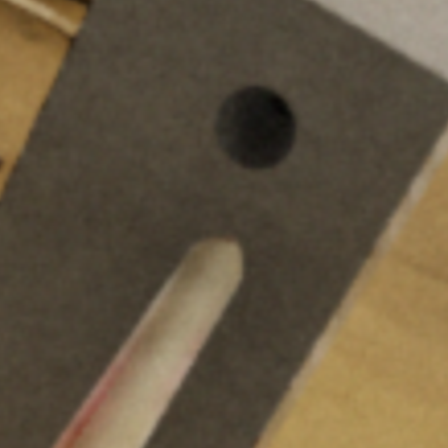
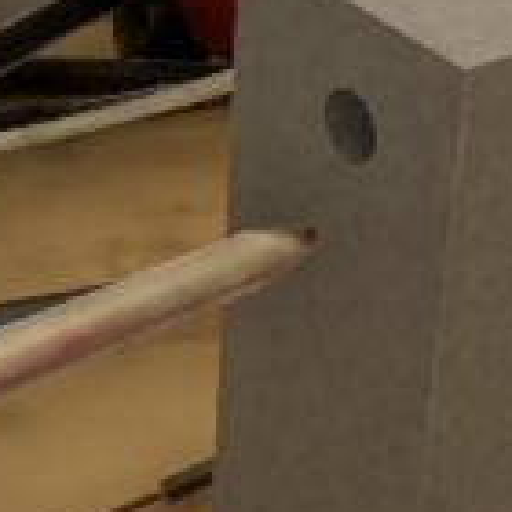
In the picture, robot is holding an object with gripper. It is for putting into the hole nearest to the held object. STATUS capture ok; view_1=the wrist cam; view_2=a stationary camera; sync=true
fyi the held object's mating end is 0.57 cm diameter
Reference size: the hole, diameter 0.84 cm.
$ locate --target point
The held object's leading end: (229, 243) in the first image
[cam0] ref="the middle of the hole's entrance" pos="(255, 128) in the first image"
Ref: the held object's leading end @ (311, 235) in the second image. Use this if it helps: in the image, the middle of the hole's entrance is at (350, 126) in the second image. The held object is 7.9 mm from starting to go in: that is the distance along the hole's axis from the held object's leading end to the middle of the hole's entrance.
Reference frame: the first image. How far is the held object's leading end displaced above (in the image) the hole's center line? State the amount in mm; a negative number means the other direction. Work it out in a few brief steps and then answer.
Leading end at (229, 243), hole at (255, 128)
Gap along the axis ≈ 7.9 mm
Pushed straight in, it lands at (251, 221)
Its miss has a component of 92.7 px toward the bottom of the picture
Scale that way ≈ 9.63 px/mm
Offset = 92.7 / 9.63 = 9.6 mm
Answer: -9.6
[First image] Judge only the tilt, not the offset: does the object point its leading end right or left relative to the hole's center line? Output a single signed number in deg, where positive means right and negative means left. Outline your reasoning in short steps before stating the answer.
Leading end at (229, 243)
30 mm back along its center line: (164, 346)
If it were straight, that would be at (130, 343)
The difference has a component of 33.3 px right
At about 11.04 px/mm, that's 33.3 / 11.04 = 3.0 mm
Its tail end leans asin(3.0 / 30) = 6° that way, so its leading end points left
Answer: -6
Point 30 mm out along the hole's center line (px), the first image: (161, 211)
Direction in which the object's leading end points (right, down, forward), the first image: [0.26, -0.44, 0.86]
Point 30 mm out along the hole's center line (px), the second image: (107, 208)
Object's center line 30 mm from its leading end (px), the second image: (75, 333)
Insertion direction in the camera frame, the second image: [0.73, -0.23, 0.64]
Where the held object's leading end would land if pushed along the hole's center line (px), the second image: (369, 213)
